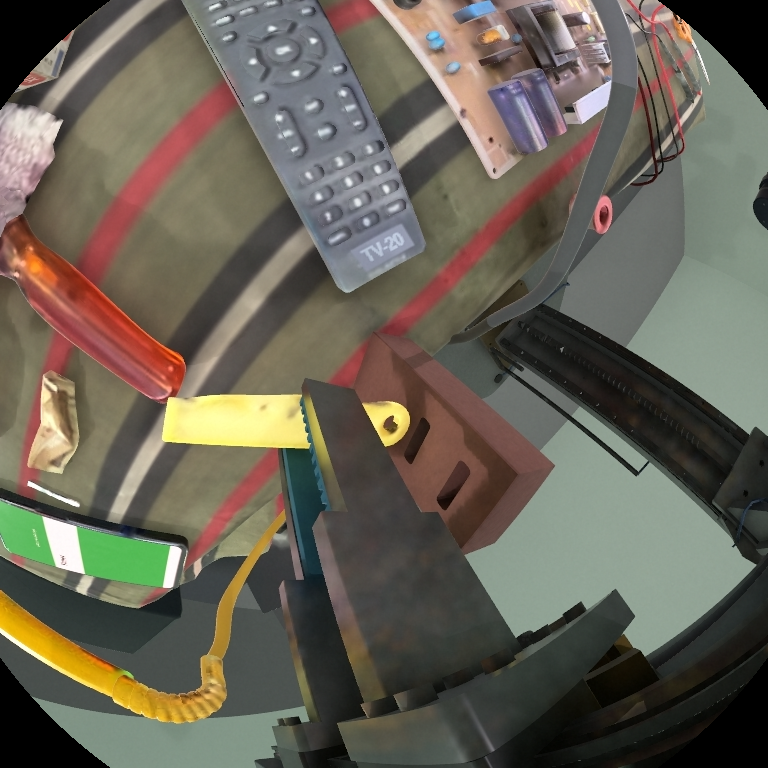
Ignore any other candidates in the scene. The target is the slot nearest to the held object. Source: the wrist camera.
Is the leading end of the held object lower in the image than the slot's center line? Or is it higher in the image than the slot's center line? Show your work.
Leading end at (406, 425), slot at (416, 441)
Gap along the axis ≈ 4.9 mm
Pushed straight in, it lands at (416, 425)
Its miss has a component of 16.1 px up in the image
Scale that way ≈ 2.43 px/mm
Offset = 16.1 / 2.43 = 6.6 mm
Answer: Higher
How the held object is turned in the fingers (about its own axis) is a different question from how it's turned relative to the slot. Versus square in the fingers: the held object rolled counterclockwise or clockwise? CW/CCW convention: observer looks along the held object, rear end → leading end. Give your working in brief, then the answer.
Across its leading end, its midline runs from (403, 435) to (410, 414)
Square in the fingers, that would run from (401, 434) to (412, 415)
So it's rolled about 13° counterclockwise
Answer: Counterclockwise
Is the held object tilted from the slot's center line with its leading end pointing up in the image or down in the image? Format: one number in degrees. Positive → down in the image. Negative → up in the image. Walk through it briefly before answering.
Leading end at (406, 425)
50 mm back along its center line: (288, 423)
If it were straight, that would be at (284, 421)
The difference has a component of 2.0 px down in the image
At about 3.11 px/mm, that's 2.0 / 3.11 = 0.6 mm
Its rear end leans asin(0.6 / 50) = 1° that way, so its leading end points up in the image
Answer: -1
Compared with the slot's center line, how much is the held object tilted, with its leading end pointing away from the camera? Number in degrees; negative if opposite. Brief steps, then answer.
Leading end at (406, 425)
50 mm back along its center line: (288, 423)
If it were straight, that would be at (284, 421)
The difference has a component of 3.9 px closer to the camera
At about 0.86 px/mm, that's 3.9 / 0.86 = 4.5 mm
Its rear end leans asin(4.5 / 50) = 5° that way, so its leading end points farther from the camera
Answer: 5
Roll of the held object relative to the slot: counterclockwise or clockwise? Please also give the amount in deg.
9° counterclockwise
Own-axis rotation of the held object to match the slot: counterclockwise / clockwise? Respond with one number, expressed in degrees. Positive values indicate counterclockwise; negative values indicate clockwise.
-9
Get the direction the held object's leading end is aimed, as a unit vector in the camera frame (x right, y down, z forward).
[0.78, 0.08, 0.62]
